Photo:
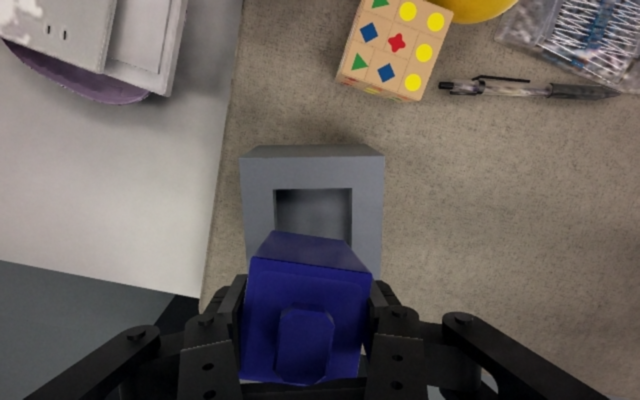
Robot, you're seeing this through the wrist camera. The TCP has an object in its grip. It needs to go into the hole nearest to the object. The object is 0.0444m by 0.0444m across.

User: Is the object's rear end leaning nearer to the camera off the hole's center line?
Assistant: yes
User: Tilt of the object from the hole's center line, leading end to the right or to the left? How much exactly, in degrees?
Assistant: 1° left
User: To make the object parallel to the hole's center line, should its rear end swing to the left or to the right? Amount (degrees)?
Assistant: 1° left
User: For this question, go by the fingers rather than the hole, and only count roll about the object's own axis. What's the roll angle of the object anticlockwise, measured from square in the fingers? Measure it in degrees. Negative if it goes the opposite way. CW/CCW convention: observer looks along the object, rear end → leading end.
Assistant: -10
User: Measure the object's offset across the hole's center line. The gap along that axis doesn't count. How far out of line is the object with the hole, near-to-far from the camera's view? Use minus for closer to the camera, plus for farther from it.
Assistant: +21 mm
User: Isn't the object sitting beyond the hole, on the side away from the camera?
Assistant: Yes
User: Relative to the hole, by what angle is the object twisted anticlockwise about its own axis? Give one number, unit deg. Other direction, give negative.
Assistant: -10
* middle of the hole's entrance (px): (313, 226)
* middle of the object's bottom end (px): (303, 272)
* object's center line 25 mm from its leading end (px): (303, 284)
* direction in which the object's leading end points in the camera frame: [-0.05, -0.03, 1.00]
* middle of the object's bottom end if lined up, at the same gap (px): (313, 238)
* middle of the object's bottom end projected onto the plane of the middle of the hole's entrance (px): (303, 256)
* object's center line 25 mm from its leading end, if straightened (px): (301, 294)
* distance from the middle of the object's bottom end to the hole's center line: 22 mm
